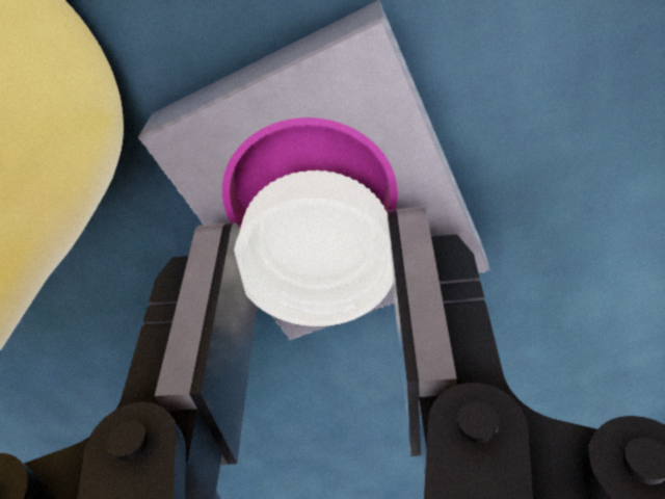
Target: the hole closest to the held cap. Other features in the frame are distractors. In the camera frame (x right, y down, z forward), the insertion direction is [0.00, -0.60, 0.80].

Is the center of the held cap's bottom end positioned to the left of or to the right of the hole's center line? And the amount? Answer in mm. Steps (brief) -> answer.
Leading end at [317, 232], hole at [310, 199]
Gap along the axis ≈ 1.8 mm
Pushed straight in, it lands at [317, 227]
Its miss has a component of 8.8 px right
Scale that way ≈ 5.12 px/mm
Offset = 8.8 / 5.12 = 1.7 mm
=> 1.7 mm right

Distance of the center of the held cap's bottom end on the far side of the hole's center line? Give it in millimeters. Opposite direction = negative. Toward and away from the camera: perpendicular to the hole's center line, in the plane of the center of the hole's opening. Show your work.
Leading end at [317, 232], hole at [310, 199]
Gap along the axis ≈ 1.8 mm
Pushed straight in, it lands at [317, 227]
Its miss has a component of 28.0 px to the far side
Scale that way ≈ 4.28 px/mm
Offset = 28.0 / 4.28 = 6.5 mm
=> 6.5
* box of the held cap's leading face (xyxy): [243, 167, 391, 288]
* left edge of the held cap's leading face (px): [242, 228]
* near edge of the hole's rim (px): [313, 125]
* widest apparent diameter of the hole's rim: 160 px
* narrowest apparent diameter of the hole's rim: 136 px
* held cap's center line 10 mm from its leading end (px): [315, 264]
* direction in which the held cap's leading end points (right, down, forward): [0.02, -0.60, 0.80]
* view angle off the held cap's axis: 36°
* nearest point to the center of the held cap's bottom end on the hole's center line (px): [309, 204]
